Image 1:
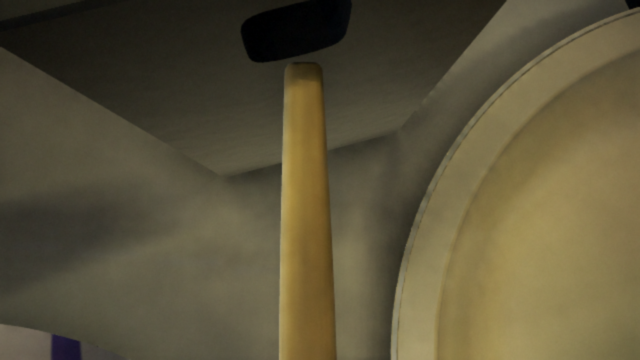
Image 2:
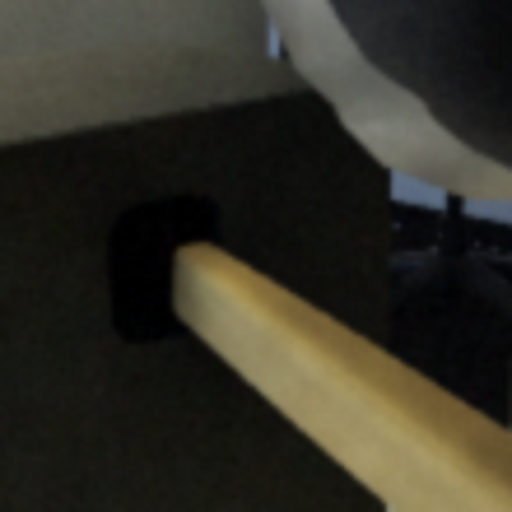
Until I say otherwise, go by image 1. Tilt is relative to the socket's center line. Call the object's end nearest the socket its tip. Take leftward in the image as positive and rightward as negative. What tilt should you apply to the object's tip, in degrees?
14°

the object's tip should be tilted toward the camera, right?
yes

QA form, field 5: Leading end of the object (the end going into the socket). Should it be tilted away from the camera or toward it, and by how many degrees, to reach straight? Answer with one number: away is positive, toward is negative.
-2°

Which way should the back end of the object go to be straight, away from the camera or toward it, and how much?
Away from the camera, 2 degrees.
